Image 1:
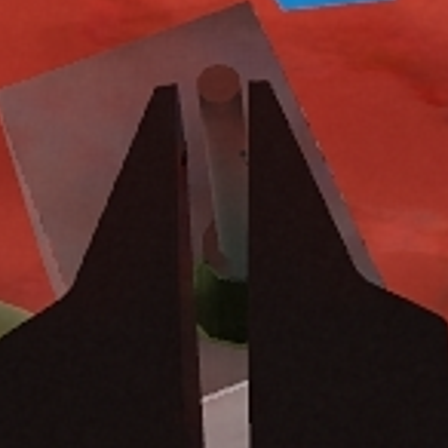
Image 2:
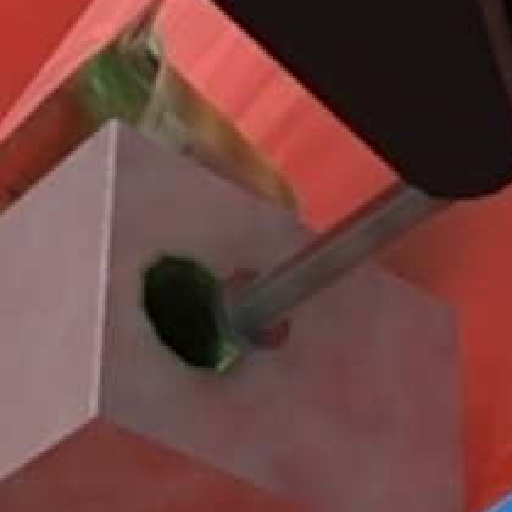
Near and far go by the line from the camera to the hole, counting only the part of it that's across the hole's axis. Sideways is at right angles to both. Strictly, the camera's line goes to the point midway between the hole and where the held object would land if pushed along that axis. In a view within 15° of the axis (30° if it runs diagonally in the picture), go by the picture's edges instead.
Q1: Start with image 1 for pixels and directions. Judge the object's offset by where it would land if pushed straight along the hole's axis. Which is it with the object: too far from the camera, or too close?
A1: Too far from the camera, 2.3 mm.
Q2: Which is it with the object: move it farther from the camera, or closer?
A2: Move it closer to the camera, 2.3 mm.
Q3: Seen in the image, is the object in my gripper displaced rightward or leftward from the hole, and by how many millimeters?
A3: Rightward, 0.6 mm
